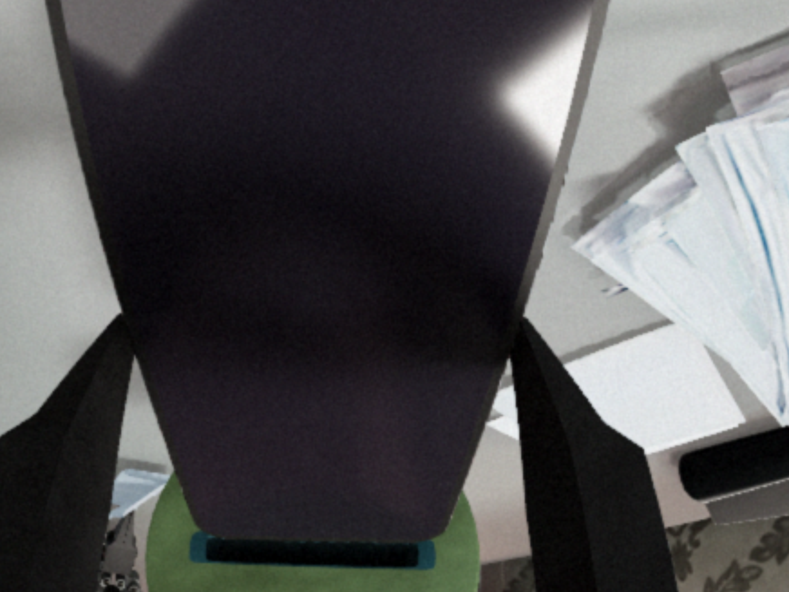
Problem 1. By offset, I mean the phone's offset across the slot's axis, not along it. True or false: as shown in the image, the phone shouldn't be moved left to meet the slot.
False
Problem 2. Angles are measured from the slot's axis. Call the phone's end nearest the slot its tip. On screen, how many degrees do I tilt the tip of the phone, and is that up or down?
14°, up
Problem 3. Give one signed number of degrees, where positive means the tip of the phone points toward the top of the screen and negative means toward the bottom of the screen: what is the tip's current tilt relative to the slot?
-14
